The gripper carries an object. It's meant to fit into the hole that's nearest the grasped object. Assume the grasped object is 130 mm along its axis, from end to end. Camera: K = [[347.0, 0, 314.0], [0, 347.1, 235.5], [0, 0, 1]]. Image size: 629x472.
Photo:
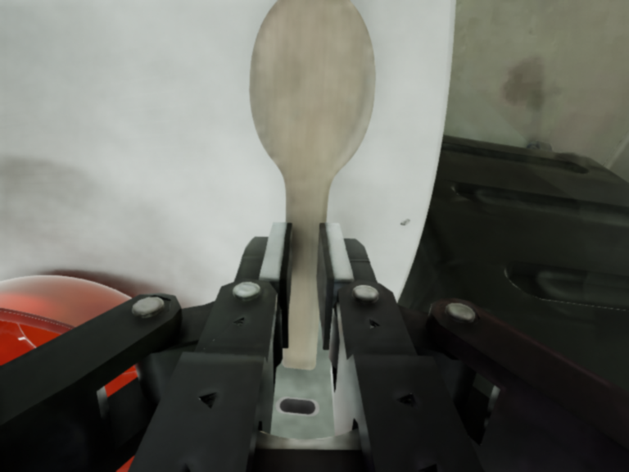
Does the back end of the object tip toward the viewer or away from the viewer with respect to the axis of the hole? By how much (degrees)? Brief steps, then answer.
Leading end at [298, 365]
50 mm back along its center line: [303, 267]
If it were straight, that would be at [300, 275]
The difference has a component of 8.6 px away from the viewer
At about 1.93 px/mm, that's 8.6 / 1.93 = 4.5 mm
Its back end leans asin(4.5 / 50) = 5° that way, so its leading end points toward the viewer
Answer: 5° away
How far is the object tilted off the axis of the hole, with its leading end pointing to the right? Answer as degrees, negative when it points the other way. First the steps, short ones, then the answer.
Leading end at [298, 365]
50 mm back along its center line: [303, 267]
If it were straight, that would be at [300, 275]
The difference has a component of 2.8 px to the right
At about 2.93 px/mm, that's 2.8 / 2.93 = 1.0 mm
Its back end leans asin(1.0 / 50) = 1° that way, so its leading end points to the left
Answer: -1
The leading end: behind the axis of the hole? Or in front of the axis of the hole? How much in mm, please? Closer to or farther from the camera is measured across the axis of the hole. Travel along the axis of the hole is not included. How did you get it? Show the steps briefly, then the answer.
Leading end at [298, 365], hole at [297, 406]
Gap along the axis ≈ 14.0 mm
Pushed straight in, it lands at [298, 384]
Its miss has a component of 21.3 px away from the viewer
Scale that way ≈ 2.21 px/mm
Offset = 21.3 / 2.21 = 9.6 mm
Answer: 9.6 mm behind
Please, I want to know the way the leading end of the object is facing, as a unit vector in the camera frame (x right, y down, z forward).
[-0.05, 0.87, 0.50]
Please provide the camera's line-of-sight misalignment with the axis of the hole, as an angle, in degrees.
29
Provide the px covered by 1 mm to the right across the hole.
2.4
